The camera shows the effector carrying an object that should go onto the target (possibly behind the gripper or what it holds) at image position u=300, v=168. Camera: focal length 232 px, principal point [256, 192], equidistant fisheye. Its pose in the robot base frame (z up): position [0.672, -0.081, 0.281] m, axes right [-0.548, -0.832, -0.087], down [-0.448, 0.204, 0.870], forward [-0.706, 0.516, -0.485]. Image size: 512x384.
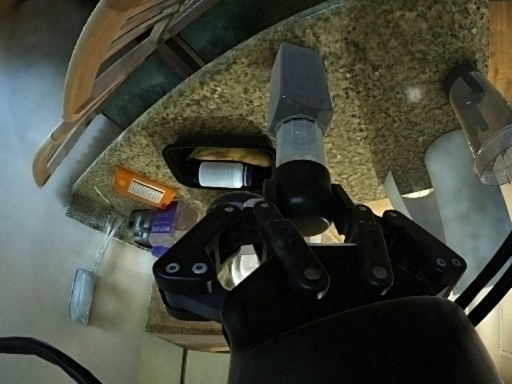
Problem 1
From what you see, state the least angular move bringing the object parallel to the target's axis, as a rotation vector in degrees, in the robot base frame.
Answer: [-2, -3, 0]
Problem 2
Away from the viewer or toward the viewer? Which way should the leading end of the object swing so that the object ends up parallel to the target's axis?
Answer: toward
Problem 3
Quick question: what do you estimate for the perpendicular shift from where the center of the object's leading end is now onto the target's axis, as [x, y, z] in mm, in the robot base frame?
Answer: [-0.4, 0.0, 0.0]
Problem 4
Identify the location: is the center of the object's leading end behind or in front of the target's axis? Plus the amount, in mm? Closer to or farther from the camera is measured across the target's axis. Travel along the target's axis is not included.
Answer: in front, 0.4 mm
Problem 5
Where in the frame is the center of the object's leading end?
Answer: [300, 179]
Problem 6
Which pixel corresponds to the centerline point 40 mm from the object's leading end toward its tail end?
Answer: [302, 226]
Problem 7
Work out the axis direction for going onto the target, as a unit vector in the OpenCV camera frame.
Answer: [0.09, -0.87, 0.48]
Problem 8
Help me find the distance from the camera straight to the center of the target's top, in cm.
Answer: 18.7 cm
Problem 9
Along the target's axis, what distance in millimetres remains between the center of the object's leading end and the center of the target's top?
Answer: 10.1 mm
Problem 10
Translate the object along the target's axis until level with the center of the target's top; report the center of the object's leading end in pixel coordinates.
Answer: [300, 168]
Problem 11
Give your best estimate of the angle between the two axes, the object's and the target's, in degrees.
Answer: 4°
